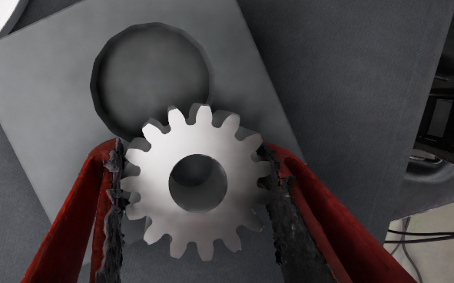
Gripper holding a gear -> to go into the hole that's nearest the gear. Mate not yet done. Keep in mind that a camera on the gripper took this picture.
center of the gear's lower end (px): (190, 164)
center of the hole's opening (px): (152, 85)
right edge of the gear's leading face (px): (252, 164)
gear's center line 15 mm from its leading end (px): (194, 174)
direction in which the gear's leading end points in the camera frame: [0.00, 0.00, 1.00]
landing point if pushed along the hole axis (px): (188, 160)
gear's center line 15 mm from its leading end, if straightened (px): (195, 178)
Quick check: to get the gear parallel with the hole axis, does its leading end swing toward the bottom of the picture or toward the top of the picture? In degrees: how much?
5° up
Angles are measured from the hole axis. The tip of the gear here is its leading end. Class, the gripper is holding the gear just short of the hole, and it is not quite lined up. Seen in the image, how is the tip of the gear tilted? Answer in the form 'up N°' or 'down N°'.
down 5°
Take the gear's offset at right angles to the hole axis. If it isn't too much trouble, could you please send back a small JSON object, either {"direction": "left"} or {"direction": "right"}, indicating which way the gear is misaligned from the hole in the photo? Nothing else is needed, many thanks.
{"direction": "right"}
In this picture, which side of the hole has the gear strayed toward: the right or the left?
It has strayed toward the right.
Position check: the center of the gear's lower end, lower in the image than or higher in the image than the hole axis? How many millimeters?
27 mm lower
